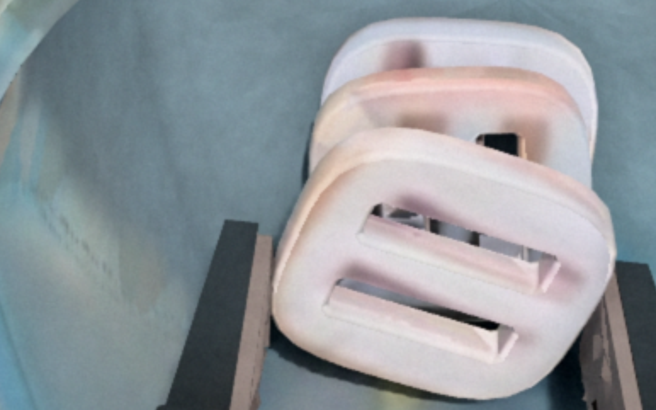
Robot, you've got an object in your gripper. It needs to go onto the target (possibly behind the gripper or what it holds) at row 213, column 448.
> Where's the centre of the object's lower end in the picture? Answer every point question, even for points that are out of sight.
(438, 253)

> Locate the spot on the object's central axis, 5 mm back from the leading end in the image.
(438, 281)

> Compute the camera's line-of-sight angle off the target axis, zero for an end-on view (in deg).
36 deg

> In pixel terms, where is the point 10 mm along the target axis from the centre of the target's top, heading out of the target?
(449, 258)

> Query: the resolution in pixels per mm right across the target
7.3

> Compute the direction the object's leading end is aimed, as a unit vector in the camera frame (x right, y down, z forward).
[0.06, -0.57, 0.82]

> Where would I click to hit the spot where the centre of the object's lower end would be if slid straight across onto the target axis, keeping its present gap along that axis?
(449, 272)

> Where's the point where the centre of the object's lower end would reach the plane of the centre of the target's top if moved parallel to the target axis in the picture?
(438, 195)

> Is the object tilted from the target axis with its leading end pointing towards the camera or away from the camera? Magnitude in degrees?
towards, 5 deg

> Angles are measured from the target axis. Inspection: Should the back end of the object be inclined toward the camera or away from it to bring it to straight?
The back end should be inclined 5° toward the camera.

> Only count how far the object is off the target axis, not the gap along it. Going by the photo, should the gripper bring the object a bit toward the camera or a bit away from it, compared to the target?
A bit away from the camera, 3.1 mm.

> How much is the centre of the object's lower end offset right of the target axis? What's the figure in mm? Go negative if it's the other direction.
-1.4

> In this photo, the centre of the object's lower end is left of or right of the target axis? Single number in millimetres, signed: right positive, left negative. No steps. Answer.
-1.4

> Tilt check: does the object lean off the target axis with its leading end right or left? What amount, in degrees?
0 deg
